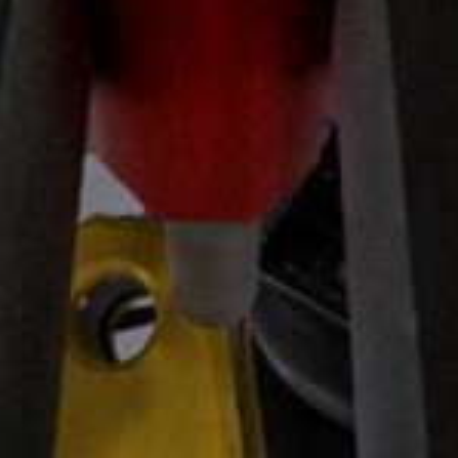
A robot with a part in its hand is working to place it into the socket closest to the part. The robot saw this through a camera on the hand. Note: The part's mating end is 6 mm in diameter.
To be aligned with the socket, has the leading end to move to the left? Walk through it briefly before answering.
Leading end at [214, 299], socket at [110, 315]
Gap along the axis ≈ 2.7 mm
Pushed straight in, it lands at [220, 305]
Its miss has a component of 109.3 px to the right
Scale that way ≈ 13.68 px/mm
Offset = 109.3 / 13.68 = 8.0 mm
Answer: Yes

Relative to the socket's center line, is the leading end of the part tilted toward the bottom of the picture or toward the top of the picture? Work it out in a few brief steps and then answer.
Leading end at [214, 299]
30 mm back along its center line: [208, 85]
If it were straight, that would be at [123, 206]
The difference has a component of 123.7 px toward the top of the picture
At about 19.17 px/mm, that's 123.7 / 19.17 = 6.5 mm
Its rear end leans asin(6.5 / 30) = 13° that way, so its leading end points toward the bottom of the picture
Answer: Down

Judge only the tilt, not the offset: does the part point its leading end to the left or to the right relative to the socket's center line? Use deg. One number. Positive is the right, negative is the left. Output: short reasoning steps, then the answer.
Leading end at [214, 299]
30 mm back along its center line: [208, 85]
If it were straight, that would be at [123, 206]
The difference has a component of 78.3 px to the right
At about 19.05 px/mm, that's 78.3 / 19.05 = 4.1 mm
Its rear end leans asin(4.1 / 30) = 8° that way, so its leading end points to the left
Answer: -8

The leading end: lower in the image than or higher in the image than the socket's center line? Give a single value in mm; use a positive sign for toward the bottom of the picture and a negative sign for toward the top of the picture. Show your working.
Leading end at [214, 299], socket at [110, 315]
Gap along the axis ≈ 2.7 mm
Pushed straight in, it lands at [220, 305]
Its miss has a component of 8.0 px toward the top of the picture
Scale that way ≈ 14.55 px/mm
Offset = 8.0 / 14.55 = 0.5 mm
Answer: -0.5
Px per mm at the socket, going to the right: 13.6
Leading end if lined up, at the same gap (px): [102, 309]
